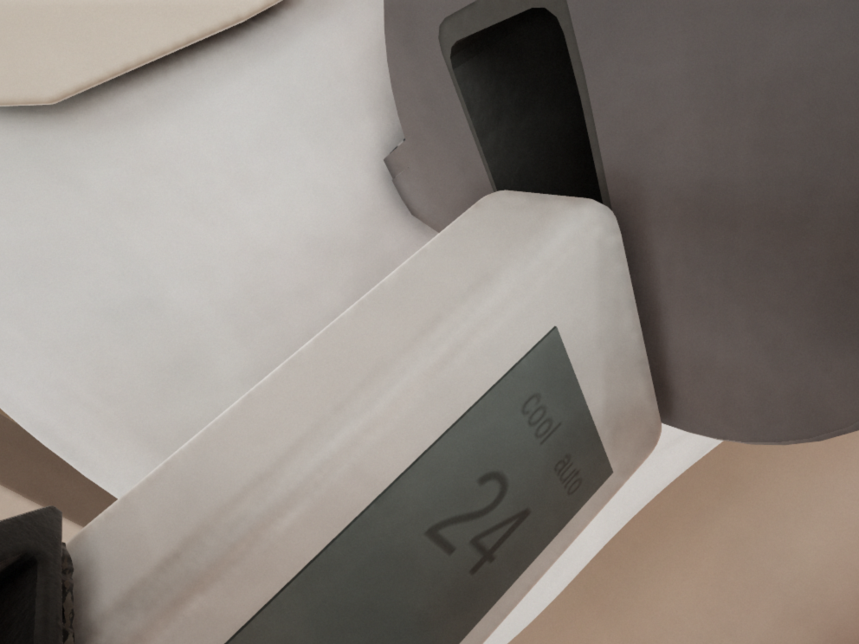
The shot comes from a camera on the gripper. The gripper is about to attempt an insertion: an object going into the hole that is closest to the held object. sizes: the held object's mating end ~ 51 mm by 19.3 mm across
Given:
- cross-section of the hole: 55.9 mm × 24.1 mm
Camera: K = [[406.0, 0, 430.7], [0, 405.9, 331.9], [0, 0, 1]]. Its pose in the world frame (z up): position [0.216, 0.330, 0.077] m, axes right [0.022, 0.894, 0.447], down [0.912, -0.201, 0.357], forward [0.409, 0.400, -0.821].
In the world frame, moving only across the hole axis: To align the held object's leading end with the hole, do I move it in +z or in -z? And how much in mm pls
-z, 11 mm
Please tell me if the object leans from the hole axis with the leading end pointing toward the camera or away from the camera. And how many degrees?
Away, 1 degree
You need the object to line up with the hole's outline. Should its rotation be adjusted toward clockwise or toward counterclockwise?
It should be adjusted toward counterclockwise.
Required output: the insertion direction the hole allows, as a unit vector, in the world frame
[-0.46, 0.89, 0.00]
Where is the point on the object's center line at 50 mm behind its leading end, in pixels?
(352, 562)
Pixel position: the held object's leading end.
(597, 320)
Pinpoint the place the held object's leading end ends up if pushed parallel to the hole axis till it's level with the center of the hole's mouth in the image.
(618, 302)
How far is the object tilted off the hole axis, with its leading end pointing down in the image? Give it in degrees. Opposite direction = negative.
-4
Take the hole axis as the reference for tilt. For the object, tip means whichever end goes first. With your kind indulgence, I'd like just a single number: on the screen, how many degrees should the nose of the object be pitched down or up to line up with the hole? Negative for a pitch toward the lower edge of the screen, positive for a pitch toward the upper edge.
-4°
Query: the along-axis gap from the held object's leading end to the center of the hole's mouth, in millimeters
5 mm
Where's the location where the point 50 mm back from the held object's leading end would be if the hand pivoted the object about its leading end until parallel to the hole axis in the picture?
(335, 536)
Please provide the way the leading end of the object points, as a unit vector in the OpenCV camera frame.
[0.73, -0.65, 0.19]
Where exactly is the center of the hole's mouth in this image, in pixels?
(549, 220)
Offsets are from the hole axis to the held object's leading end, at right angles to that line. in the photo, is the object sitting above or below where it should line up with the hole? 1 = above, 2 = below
2
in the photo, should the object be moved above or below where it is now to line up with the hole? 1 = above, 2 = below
1
